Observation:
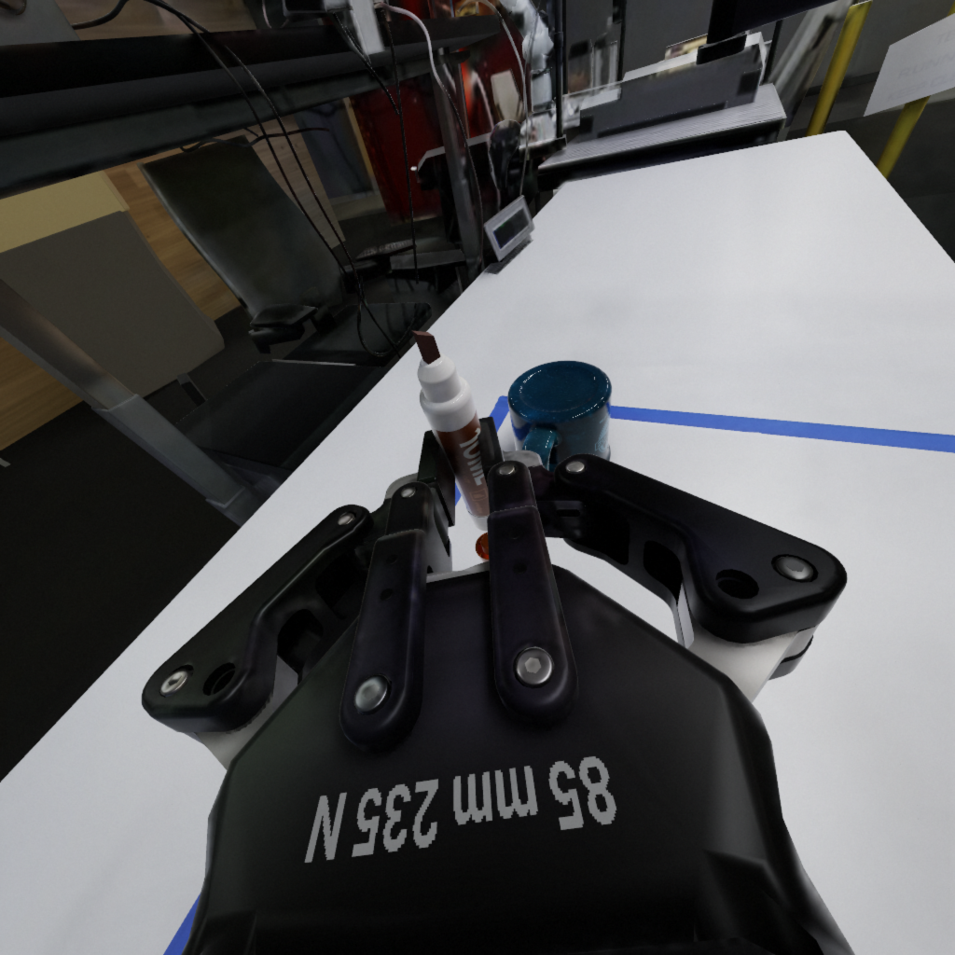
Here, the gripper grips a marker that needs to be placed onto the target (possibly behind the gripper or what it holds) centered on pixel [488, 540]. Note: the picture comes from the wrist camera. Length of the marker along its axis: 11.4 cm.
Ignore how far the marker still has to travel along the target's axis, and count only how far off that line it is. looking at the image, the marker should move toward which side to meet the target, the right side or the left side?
the left side

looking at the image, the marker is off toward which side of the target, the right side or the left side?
the right side

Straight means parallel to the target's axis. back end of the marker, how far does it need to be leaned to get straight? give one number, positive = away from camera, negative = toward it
+9°

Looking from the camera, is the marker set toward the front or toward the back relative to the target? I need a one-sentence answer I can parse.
It is set toward the back.

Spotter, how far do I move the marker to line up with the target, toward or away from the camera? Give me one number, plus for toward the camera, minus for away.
+2.1 mm

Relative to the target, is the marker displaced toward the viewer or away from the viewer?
Away from the viewer
